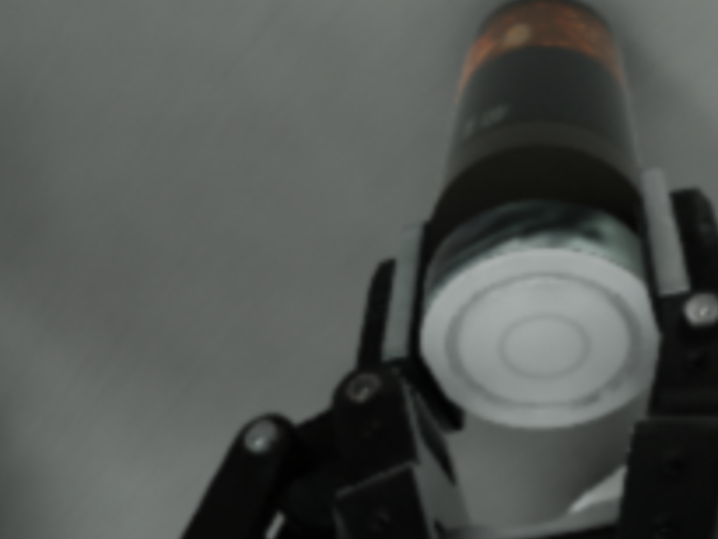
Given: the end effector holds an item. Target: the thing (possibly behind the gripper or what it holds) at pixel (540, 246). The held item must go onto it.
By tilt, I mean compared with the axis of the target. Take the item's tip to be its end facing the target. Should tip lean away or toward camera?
away
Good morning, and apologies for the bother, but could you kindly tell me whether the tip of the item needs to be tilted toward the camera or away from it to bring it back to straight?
Away
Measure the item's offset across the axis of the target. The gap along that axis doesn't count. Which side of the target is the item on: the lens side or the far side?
the far side
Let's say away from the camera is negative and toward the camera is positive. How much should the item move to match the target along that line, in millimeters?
+4.8 mm
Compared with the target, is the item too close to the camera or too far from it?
Too far
